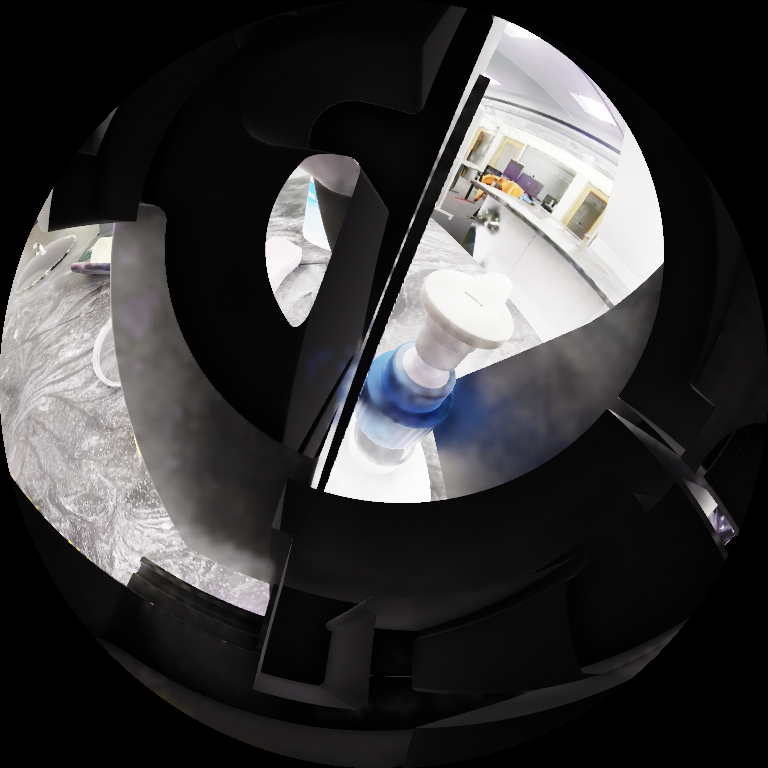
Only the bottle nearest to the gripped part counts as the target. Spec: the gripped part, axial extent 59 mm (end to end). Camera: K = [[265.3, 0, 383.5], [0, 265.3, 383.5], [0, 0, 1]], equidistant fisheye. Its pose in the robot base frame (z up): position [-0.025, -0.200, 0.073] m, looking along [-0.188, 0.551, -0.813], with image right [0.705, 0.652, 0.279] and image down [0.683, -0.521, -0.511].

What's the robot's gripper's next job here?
Move the gripped part 1 mm left and 6 mm down in the image. Then guide it straight on.

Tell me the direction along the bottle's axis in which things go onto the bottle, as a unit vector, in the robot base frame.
[0.00, 0.00, -1.00]

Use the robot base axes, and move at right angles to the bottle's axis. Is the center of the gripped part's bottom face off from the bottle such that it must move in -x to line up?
no

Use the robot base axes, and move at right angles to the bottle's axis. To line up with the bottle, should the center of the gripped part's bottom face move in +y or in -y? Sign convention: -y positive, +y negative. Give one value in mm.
5

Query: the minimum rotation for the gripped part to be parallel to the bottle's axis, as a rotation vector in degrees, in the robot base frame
[0, 0, 0]
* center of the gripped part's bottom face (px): (393, 412)
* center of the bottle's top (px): (386, 434)
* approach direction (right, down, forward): [-0.28, 0.51, 0.81]
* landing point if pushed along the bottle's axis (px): (387, 420)
